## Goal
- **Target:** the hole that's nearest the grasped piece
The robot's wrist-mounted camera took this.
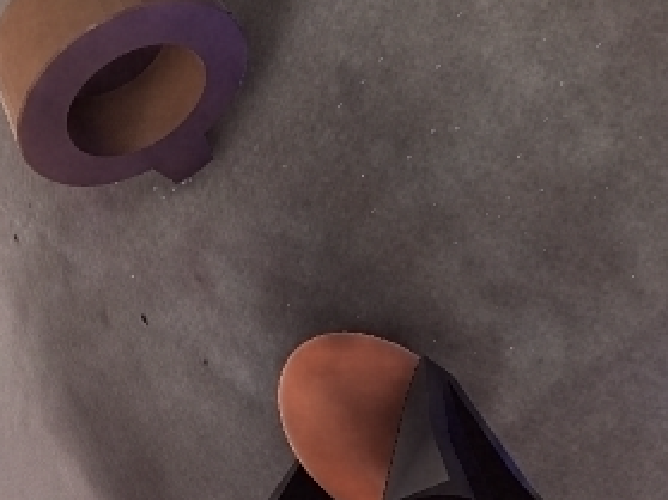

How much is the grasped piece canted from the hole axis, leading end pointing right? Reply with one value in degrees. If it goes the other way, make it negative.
-10

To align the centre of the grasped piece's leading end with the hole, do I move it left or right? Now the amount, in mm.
left, 0.8 mm

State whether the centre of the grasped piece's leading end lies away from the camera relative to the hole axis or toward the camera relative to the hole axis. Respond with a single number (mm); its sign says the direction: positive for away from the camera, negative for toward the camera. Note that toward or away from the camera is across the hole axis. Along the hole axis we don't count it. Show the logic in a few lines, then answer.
Leading end at [296, 350], hole at [138, 103]
Gap along the axis ≈ 79.2 mm
Pushed straight in, it lands at [159, 135]
Its miss has a component of 37.5 px away from the camera
Scale that way ≈ 1.89 px/mm
Offset = 37.5 / 1.89 = 19.8 mm
Answer: 19.8

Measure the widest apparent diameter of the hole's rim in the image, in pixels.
153 px

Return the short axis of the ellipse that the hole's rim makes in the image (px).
92 px

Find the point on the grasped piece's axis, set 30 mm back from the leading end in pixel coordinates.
[378, 428]

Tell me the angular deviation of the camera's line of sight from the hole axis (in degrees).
53 degrees

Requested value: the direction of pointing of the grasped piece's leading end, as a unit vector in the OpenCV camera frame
[-0.72, -0.62, 0.30]

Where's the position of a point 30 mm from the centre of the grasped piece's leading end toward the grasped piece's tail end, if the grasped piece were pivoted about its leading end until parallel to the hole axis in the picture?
[363, 441]
